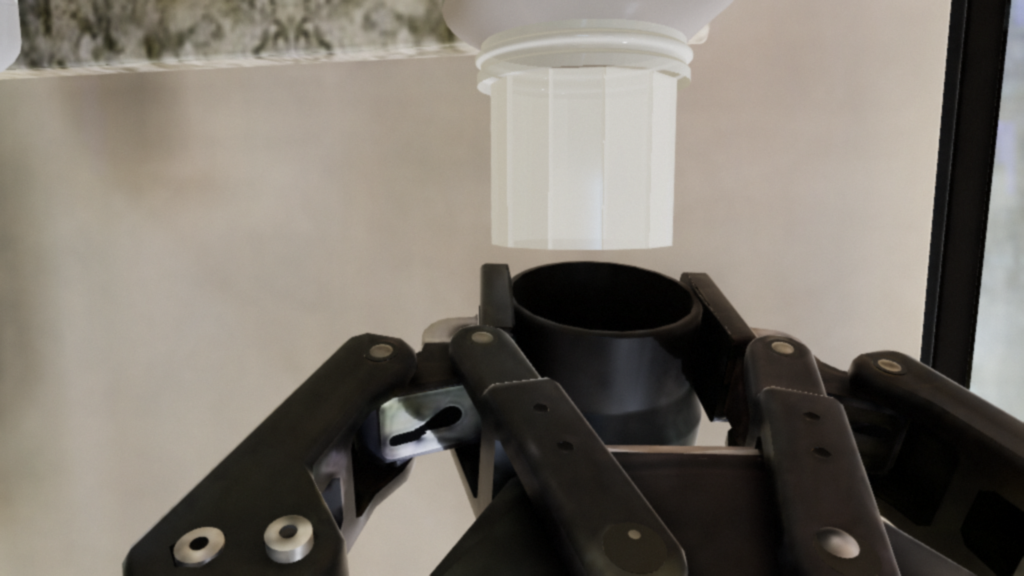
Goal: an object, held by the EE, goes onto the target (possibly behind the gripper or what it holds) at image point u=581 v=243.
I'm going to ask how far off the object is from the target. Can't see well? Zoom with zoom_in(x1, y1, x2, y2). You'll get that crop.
zoom_in(430, 120, 830, 520)
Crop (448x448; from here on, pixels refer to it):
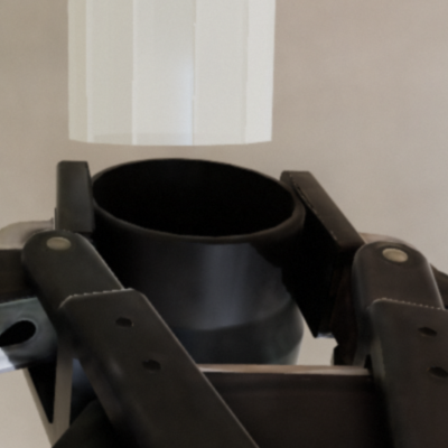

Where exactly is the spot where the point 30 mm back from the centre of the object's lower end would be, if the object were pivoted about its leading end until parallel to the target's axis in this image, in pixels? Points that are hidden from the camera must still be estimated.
(188, 328)

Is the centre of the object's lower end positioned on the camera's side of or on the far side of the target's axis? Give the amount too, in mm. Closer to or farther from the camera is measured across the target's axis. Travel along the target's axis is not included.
Unclear from this view: somewhere between 3 mm to the camera's side and 13 mm to the far side. I'd look again from closer, or from another side.

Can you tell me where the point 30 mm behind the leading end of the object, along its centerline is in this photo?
(181, 314)

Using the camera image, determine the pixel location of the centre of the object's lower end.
(191, 192)

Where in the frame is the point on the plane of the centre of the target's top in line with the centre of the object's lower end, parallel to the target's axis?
(192, 137)

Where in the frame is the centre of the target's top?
(169, 138)

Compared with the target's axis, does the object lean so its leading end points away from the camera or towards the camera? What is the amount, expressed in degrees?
towards, 14.2 degrees

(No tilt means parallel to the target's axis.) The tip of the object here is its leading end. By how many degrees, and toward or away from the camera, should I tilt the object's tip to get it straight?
14.2 degrees, away from the camera.

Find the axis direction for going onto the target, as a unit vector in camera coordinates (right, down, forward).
[0.00, -0.99, -0.13]

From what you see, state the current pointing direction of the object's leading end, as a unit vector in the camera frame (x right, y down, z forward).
[0.02, -0.93, -0.37]

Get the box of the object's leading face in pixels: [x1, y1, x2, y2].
[81, 156, 305, 241]

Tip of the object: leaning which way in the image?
Right

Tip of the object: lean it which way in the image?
Left
